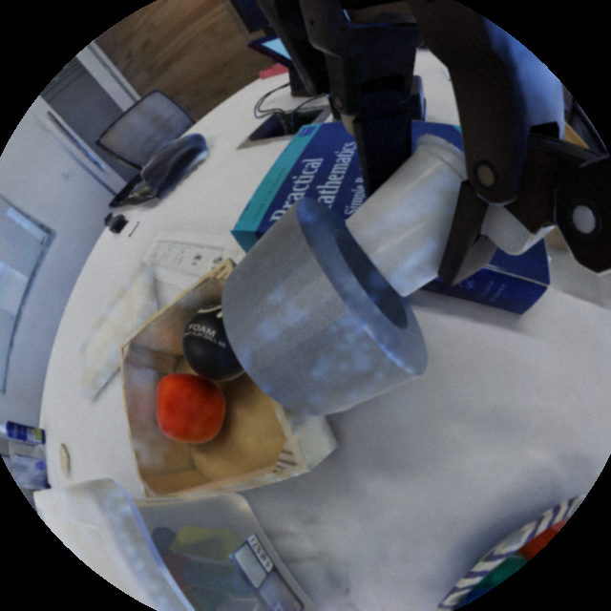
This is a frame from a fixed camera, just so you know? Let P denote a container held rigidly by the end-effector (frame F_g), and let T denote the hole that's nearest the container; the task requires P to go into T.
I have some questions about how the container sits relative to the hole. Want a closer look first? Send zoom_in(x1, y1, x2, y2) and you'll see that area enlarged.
zoom_in(260, 150, 470, 360)
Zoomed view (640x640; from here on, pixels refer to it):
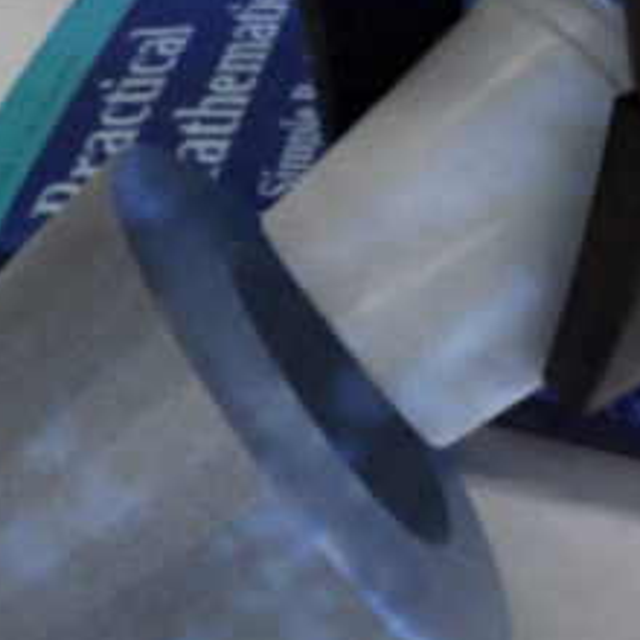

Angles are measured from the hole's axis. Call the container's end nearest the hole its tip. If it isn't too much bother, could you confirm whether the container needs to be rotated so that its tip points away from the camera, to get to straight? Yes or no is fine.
Yes

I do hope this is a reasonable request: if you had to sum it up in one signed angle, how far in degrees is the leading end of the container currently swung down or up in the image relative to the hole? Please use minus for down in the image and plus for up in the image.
-2°

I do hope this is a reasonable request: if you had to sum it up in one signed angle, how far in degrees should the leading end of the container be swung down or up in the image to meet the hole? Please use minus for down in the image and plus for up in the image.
+2°
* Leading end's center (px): [353, 331]
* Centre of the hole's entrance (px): [351, 385]
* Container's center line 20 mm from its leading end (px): [472, 236]
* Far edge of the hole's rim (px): [373, 364]
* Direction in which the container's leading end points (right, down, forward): [-0.70, 0.57, 0.44]
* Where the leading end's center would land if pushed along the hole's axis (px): [329, 349]
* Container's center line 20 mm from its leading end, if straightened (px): [476, 239]
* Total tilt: 4°
